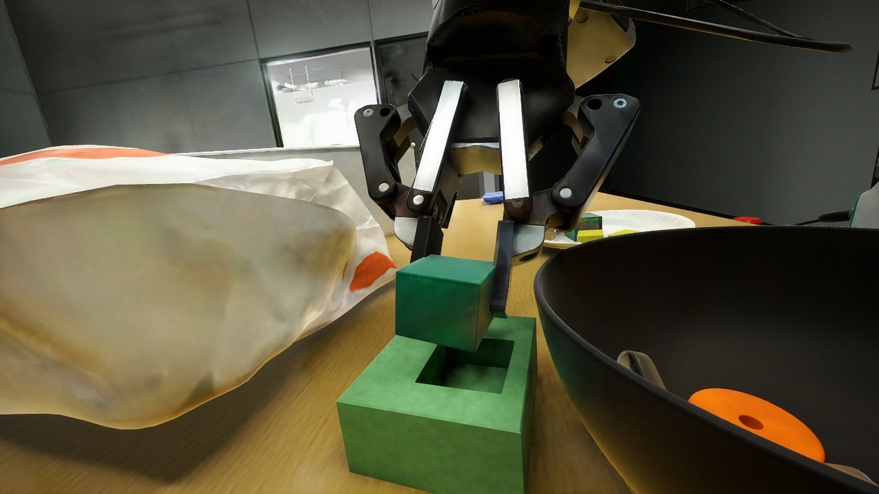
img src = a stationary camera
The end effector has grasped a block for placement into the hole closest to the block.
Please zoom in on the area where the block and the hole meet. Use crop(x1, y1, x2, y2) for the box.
crop(330, 230, 560, 460)
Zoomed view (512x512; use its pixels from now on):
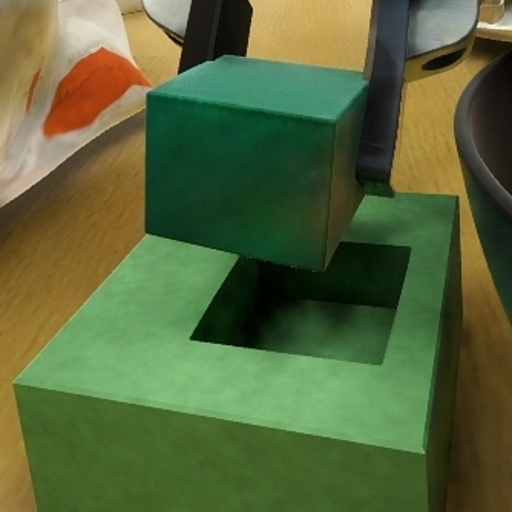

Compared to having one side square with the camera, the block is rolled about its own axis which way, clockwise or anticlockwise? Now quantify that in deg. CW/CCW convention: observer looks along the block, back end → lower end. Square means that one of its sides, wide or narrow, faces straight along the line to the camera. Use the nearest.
16.2° clockwise

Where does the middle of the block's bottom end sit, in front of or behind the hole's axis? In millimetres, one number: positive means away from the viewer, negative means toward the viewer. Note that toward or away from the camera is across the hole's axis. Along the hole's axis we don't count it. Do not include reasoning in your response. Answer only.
-1.6

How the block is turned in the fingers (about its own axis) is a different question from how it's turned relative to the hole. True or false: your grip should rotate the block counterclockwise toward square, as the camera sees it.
True

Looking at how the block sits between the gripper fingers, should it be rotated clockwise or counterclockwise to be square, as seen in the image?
Counterclockwise

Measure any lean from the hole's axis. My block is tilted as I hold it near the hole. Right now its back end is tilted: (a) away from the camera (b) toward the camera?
a

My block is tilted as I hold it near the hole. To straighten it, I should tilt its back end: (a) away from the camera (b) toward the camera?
b

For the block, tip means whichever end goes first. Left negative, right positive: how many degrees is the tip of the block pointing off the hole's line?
-8.9°

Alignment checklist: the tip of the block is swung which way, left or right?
left

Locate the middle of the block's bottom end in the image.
[263, 213]

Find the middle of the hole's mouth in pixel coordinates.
[308, 289]

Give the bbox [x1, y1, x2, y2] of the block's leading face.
[141, 167, 366, 275]

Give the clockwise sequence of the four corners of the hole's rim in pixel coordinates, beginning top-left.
[253, 234], [412, 246], [385, 367], [186, 339]

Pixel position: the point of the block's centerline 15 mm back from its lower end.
[268, 132]

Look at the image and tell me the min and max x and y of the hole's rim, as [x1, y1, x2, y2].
[186, 234, 412, 367]

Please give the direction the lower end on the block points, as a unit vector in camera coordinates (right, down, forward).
[-0.06, 0.98, 0.18]

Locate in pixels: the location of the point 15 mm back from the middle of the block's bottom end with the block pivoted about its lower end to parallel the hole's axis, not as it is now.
[255, 134]

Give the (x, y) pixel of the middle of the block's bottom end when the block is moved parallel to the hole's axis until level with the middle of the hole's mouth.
[271, 297]
